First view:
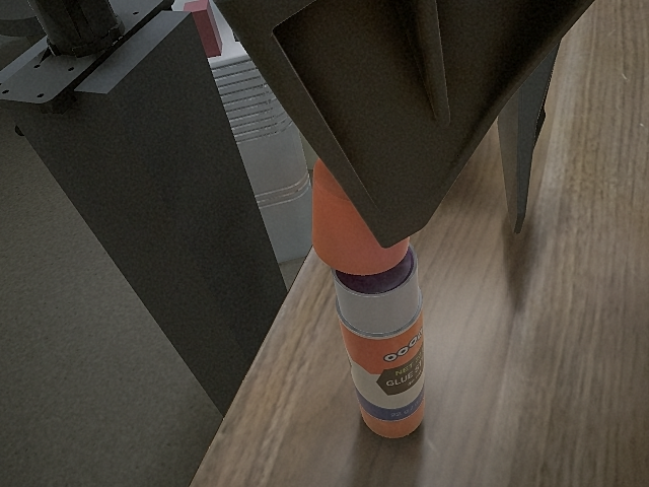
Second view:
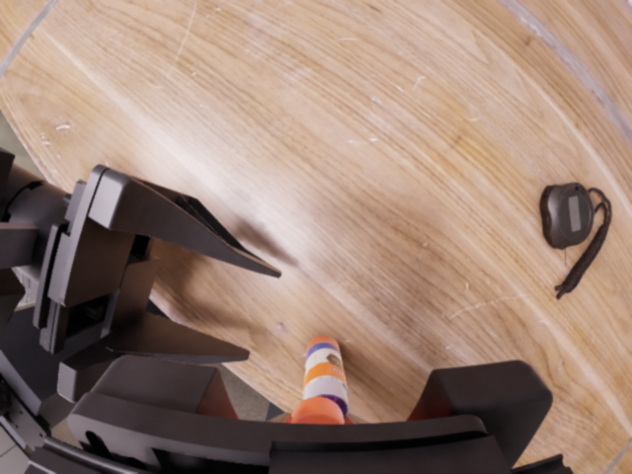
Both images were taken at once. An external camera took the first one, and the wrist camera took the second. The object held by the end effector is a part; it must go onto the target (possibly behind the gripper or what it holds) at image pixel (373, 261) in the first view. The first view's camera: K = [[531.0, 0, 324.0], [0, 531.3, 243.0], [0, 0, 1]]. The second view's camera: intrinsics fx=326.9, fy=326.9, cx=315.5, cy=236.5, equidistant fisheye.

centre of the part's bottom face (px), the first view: [360, 239]
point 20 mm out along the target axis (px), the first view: [367, 212]
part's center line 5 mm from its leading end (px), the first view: [361, 226]
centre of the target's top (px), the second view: [326, 412]
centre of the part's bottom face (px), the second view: [317, 419]
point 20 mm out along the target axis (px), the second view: [328, 432]
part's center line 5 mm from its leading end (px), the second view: [317, 423]
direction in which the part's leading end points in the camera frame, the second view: [0.00, 0.15, 0.99]
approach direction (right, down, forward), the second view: [0.00, -0.02, 1.00]
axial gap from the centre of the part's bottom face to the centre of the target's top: 5.0 mm
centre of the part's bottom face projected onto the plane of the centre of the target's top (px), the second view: [317, 414]
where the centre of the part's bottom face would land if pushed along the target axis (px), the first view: [361, 251]

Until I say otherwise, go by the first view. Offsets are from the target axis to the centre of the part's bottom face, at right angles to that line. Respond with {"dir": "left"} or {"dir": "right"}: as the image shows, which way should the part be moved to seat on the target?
{"dir": "right"}

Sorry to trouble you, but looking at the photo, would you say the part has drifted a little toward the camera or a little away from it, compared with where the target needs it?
away

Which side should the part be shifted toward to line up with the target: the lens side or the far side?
the lens side

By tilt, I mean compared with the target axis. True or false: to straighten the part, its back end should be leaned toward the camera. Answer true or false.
true

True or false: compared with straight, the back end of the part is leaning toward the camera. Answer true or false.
false

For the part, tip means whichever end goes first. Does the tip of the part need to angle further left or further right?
Further right

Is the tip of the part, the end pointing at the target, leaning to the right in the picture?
No

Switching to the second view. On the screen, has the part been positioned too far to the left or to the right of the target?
It has been positioned too far to the left.

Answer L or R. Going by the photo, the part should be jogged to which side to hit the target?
R
